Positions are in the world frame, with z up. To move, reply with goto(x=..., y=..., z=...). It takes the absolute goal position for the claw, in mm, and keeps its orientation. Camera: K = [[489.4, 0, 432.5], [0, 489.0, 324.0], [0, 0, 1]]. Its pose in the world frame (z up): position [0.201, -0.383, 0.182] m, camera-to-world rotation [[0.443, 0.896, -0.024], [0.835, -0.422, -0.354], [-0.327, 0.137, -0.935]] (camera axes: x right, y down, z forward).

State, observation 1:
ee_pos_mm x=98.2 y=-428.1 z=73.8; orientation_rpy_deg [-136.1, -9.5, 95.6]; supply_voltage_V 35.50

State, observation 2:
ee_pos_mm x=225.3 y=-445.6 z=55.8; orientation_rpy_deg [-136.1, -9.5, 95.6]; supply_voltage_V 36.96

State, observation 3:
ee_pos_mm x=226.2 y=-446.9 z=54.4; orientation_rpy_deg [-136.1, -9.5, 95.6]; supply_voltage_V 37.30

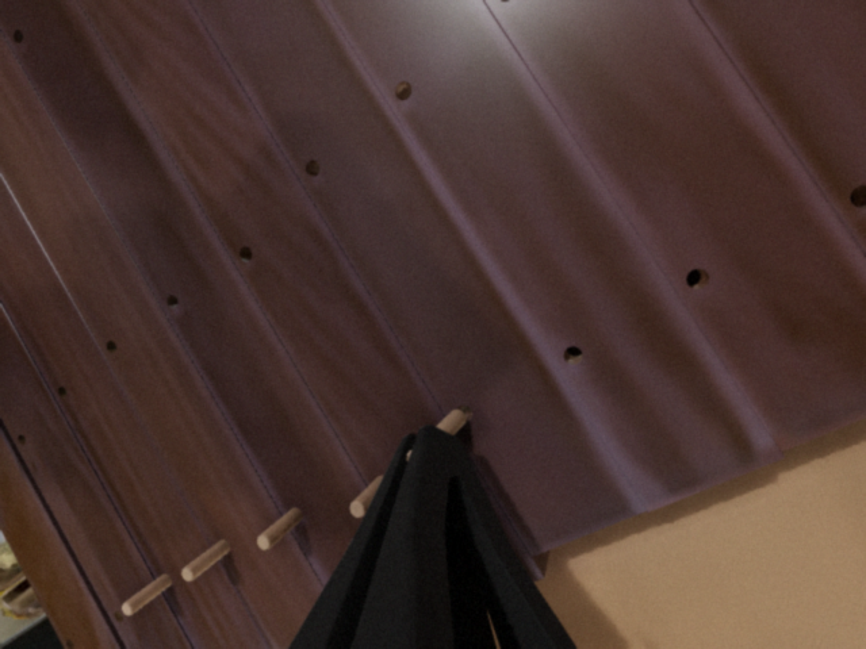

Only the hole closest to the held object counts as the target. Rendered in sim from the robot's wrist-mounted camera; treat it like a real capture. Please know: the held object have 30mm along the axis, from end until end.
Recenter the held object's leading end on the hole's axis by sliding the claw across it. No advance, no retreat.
goto(x=226.1, y=-445.3, z=54.4)
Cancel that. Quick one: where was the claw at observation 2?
x=225.3 y=-445.6 z=55.8
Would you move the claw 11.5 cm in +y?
goto(x=226.2, y=-331.9, z=54.4)
